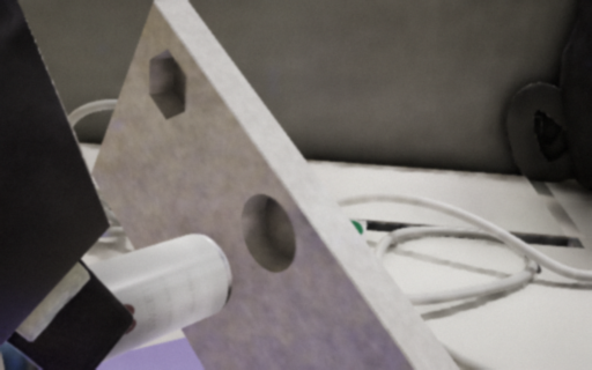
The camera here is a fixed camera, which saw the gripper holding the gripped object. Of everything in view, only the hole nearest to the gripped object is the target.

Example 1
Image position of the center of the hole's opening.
(267,233)
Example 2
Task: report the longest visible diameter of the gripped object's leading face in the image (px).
80 px
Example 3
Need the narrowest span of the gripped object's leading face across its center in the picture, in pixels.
49 px
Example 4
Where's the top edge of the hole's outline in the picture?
(253,195)
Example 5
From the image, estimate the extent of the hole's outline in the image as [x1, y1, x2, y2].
[241, 194, 295, 272]
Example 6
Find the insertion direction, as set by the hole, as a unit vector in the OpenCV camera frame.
[0.71, -0.22, 0.67]
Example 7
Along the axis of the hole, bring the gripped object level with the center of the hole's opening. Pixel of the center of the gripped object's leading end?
(263,250)
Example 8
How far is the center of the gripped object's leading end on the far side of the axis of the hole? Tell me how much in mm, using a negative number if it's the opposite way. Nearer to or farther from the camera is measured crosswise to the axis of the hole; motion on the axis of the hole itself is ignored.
+5.0
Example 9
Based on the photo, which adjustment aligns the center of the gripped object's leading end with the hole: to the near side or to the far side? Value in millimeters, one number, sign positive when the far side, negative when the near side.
-5.0
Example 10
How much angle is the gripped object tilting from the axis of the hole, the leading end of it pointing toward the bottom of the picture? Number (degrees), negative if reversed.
+0.7
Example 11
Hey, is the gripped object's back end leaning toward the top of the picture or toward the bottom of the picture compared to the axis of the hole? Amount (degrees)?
Up, 0.7°
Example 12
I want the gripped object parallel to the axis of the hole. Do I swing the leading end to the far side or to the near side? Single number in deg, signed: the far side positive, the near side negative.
-5.0
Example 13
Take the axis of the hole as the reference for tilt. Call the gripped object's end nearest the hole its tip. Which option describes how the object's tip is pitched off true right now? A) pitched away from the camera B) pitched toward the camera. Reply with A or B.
A
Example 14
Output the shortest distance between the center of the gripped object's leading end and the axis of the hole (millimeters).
6.7 mm
